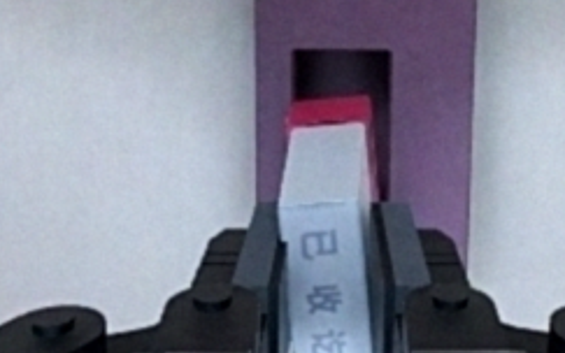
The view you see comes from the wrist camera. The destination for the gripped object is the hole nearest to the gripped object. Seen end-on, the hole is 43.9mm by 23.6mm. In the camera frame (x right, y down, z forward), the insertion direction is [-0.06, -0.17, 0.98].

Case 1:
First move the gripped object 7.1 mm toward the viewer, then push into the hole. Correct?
No. Roll the gripped object 6° clockwise, as seen from its tail end. Then make that move, and slide it straight in.
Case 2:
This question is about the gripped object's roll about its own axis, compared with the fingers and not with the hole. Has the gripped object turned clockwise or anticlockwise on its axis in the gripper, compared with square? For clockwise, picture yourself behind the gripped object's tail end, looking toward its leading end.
Anticlockwise
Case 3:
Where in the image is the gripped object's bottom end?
[338, 178]
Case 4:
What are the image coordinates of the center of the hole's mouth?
[341, 140]
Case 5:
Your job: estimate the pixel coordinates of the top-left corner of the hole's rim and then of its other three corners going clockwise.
[291, 48], [392, 49], [389, 227], [291, 227]
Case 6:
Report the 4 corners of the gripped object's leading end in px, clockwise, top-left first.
[291, 101], [369, 95], [383, 253], [307, 259]
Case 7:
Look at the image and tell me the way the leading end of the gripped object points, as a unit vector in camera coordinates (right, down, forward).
[-0.04, -0.17, 0.99]
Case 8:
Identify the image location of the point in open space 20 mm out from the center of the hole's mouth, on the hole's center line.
[340, 163]
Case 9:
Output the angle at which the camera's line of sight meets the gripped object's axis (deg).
17
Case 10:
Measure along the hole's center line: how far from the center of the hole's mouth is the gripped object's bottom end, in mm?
Unclear from nearly end-on: probably 3 to 25 mm. A side view would settle it.
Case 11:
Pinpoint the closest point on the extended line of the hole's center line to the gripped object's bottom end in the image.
[340, 148]
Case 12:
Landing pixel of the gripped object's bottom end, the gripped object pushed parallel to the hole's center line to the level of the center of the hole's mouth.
[338, 168]
